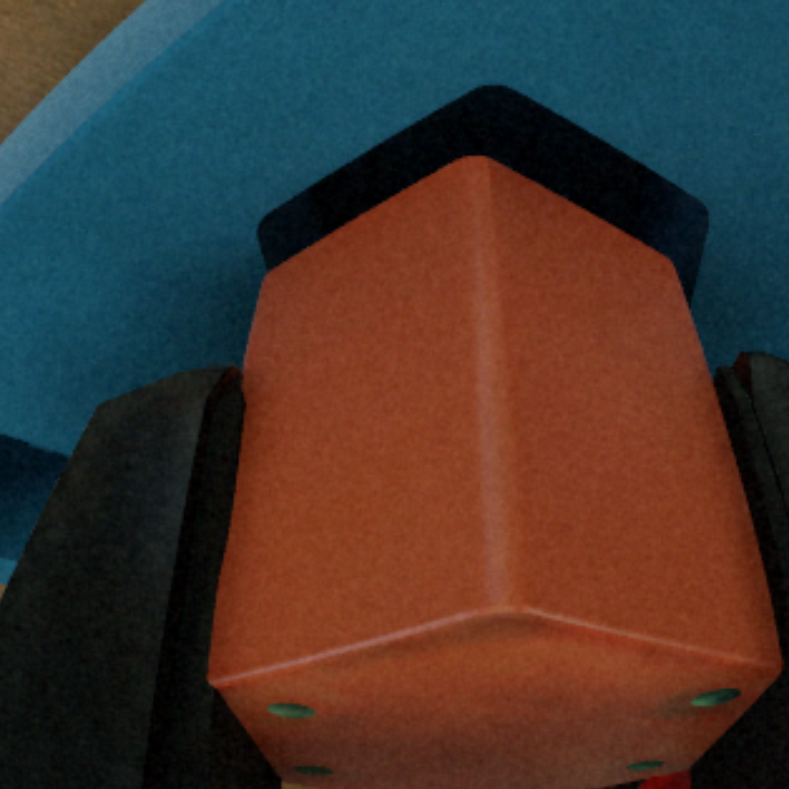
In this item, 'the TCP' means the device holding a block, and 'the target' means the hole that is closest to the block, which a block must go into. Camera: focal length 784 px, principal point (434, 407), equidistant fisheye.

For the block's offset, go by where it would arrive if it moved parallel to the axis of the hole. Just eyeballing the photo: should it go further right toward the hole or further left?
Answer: It should go further right.
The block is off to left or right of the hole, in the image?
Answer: Left
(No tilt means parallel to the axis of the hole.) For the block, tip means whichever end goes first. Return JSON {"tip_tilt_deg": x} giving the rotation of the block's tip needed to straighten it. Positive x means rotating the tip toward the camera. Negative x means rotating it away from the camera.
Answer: {"tip_tilt_deg": 3}
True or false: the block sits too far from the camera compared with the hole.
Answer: True
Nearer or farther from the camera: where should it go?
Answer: nearer
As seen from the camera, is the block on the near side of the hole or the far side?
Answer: far
